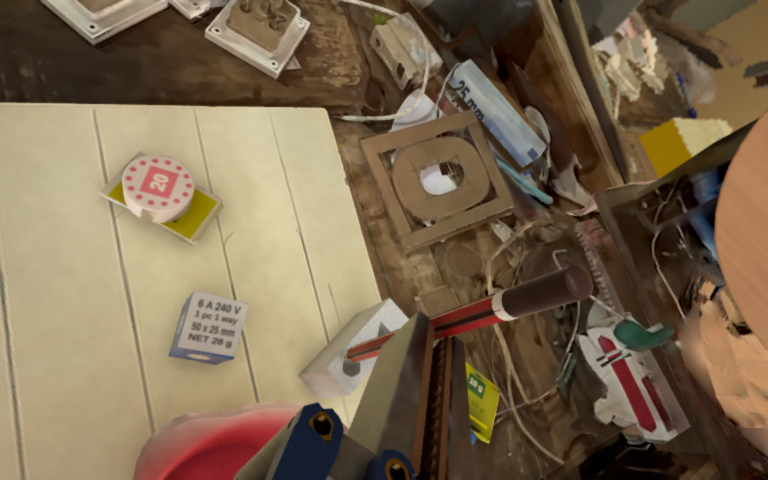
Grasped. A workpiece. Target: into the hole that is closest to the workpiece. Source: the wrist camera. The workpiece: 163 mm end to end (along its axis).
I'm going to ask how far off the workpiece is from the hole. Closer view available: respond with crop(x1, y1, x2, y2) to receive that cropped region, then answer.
crop(270, 310, 370, 410)
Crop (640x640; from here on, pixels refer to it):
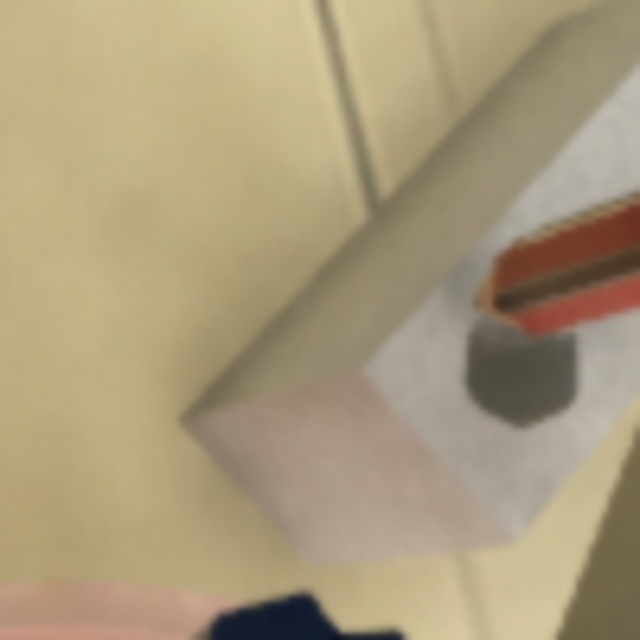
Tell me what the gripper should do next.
Swing the workpiece's tail end 4 deg away from the viewer, pivoting on its leading end. Move the workpiece 5 mm toward the bottom of the picture and 3 mm away from the viewer. Then slide it straight in.
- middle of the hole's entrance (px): (523, 361)
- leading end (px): (476, 303)
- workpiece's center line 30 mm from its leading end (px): (603, 262)
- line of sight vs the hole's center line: 24 deg
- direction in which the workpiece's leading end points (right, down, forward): [-0.39, 0.33, 0.86]
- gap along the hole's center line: 1 mm
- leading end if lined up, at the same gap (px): (527, 360)
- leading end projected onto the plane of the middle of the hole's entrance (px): (471, 304)
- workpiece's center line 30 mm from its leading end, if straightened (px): (631, 257)
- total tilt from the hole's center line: 4 deg
